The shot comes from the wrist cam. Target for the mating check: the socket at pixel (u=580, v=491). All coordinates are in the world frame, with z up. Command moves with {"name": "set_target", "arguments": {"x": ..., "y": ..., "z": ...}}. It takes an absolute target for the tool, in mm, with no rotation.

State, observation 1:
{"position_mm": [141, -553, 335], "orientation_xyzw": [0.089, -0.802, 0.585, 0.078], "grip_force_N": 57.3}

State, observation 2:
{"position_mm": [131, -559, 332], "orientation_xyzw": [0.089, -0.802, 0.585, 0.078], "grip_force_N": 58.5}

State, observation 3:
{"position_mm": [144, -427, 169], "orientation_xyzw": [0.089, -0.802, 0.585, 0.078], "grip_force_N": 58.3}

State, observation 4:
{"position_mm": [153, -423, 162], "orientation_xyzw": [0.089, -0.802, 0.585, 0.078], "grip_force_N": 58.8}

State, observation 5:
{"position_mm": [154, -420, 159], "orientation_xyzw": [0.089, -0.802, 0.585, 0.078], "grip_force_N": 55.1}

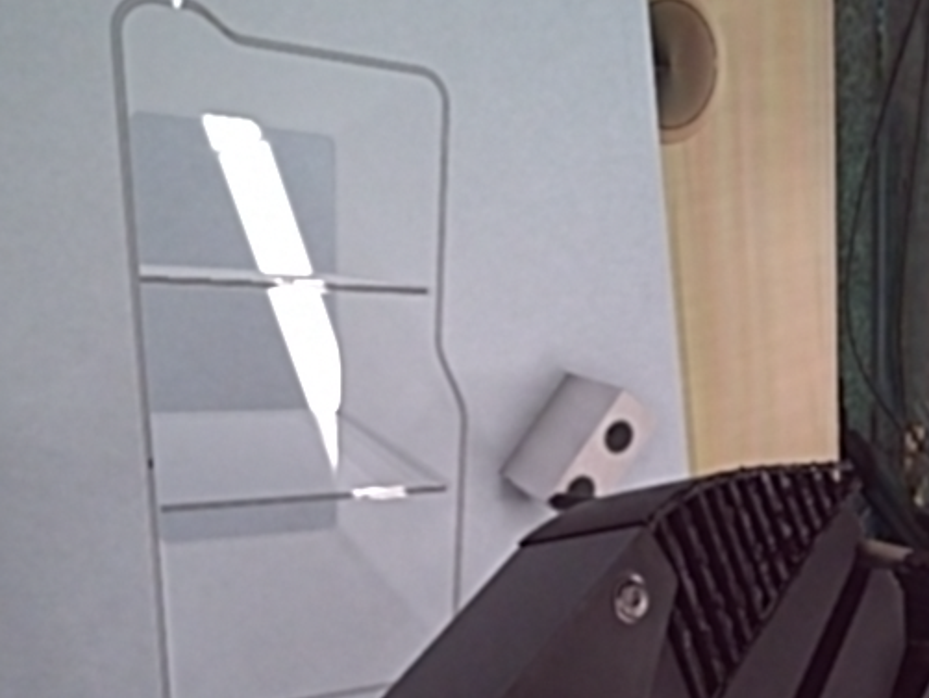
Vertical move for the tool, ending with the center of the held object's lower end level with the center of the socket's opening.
{"name": "set_target", "arguments": {"x": 154, "y": -420, "z": 158}}

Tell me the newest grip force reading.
55.1 N

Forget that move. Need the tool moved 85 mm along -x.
{"name": "set_target", "arguments": {"x": 69, "y": -420, "z": 159}}

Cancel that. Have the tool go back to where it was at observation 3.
{"name": "set_target", "arguments": {"x": 144, "y": -427, "z": 169}}
